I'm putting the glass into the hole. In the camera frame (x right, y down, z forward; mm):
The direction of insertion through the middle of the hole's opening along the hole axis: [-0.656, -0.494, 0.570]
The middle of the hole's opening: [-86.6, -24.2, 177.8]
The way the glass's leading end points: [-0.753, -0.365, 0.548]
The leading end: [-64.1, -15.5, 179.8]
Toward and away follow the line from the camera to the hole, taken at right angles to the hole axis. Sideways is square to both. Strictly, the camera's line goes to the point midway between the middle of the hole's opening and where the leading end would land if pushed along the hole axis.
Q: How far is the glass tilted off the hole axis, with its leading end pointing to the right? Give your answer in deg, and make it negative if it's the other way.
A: -9

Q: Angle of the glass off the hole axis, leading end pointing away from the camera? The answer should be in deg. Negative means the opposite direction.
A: 2

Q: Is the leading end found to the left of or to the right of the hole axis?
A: right

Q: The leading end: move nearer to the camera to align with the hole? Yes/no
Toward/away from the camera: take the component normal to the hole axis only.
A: yes
